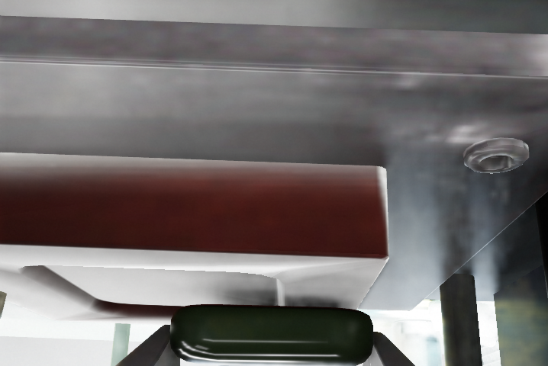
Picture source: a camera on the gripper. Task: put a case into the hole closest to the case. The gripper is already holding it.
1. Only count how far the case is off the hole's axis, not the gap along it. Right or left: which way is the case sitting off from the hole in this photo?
right
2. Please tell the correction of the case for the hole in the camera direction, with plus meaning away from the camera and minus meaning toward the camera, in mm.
-2 mm
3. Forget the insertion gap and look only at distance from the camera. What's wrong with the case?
Too far from the camera.
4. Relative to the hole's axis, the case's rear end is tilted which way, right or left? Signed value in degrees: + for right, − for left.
1
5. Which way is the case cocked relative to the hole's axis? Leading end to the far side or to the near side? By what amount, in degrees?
4 degrees to the near side
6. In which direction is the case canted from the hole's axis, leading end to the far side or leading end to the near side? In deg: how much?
4 degrees to the near side
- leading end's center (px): (274, 316)
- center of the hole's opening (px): (171, 299)
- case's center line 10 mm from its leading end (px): (272, 364)
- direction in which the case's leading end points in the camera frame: [0.03, -0.95, 0.32]
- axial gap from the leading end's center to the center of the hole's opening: 2 mm
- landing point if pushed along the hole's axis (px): (275, 306)
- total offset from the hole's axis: 22 mm
